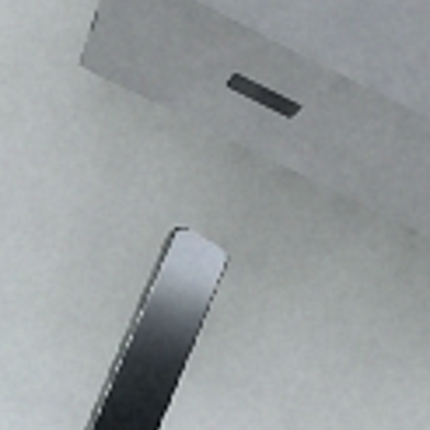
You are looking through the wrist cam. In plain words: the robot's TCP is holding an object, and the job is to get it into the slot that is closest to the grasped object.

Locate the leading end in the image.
(200, 240)
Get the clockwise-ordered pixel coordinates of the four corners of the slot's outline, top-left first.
(234, 72), (303, 106), (291, 119), (224, 86)
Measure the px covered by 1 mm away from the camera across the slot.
3.1
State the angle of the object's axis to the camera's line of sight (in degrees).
67
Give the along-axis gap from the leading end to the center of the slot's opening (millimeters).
28
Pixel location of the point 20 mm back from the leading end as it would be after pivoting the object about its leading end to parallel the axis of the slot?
(153, 350)
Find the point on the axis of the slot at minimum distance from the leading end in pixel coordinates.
(197, 248)
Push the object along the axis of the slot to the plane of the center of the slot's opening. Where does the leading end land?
(267, 85)
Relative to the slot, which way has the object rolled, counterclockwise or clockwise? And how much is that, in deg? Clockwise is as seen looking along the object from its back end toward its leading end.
11° clockwise
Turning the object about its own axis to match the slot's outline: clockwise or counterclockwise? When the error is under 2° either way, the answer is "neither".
counterclockwise
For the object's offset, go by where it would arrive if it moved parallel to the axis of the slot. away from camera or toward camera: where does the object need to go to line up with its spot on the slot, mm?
away from camera, 4 mm
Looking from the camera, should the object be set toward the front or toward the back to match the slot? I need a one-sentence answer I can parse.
It should be set toward the back.
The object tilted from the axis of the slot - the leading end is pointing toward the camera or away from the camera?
away
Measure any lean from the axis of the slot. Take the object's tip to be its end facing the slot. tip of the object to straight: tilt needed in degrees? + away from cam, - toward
-3°
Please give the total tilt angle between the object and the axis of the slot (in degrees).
3
